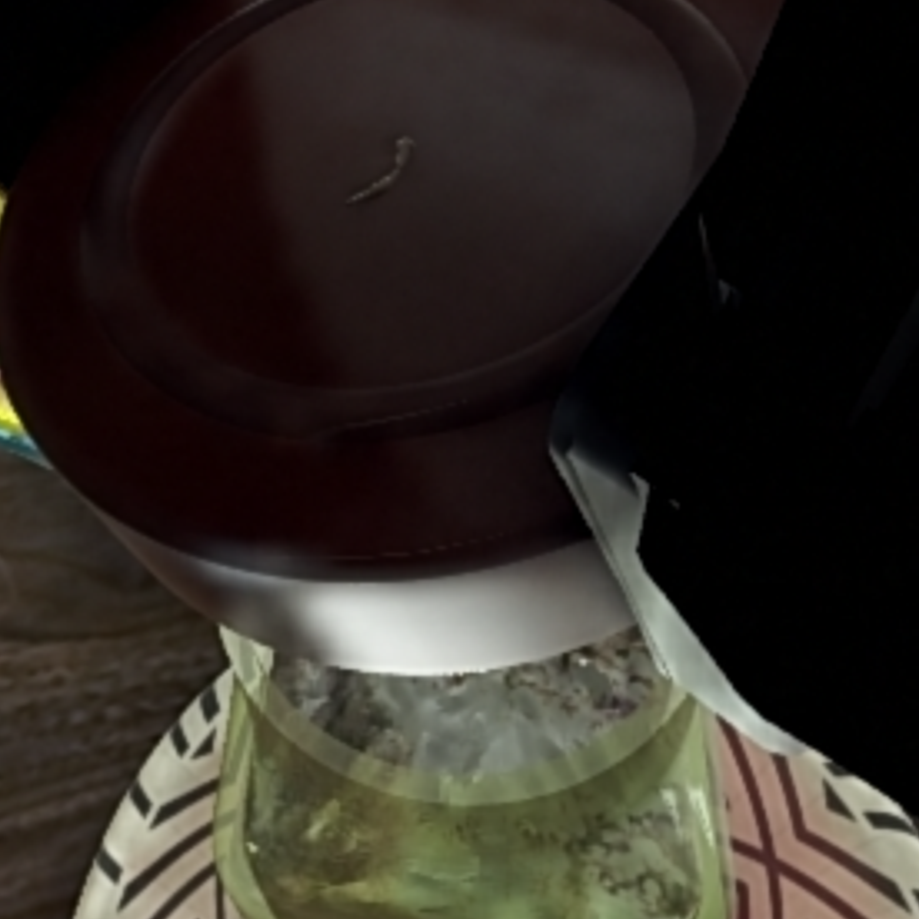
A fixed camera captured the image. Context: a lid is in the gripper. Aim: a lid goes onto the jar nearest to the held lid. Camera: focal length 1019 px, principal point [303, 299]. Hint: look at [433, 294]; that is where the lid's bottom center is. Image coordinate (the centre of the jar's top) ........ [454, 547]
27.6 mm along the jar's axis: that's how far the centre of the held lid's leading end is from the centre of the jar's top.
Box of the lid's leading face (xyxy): [81, 43, 853, 677]
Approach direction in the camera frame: [0.15, 0.72, 0.68]
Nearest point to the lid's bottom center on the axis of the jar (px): [431, 292]
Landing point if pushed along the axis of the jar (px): [455, 550]
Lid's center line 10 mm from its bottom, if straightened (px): [421, 158]
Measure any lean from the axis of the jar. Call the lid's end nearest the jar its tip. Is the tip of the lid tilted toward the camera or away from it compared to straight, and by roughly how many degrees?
Away from the camera, 8.7°
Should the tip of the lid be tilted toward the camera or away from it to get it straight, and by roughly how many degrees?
Toward the camera, 8.7°
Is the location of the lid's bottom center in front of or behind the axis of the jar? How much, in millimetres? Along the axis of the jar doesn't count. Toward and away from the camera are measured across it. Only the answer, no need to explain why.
In front, 0.2 mm
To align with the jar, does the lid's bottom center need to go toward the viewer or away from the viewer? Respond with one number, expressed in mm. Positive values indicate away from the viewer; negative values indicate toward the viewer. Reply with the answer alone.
0.2
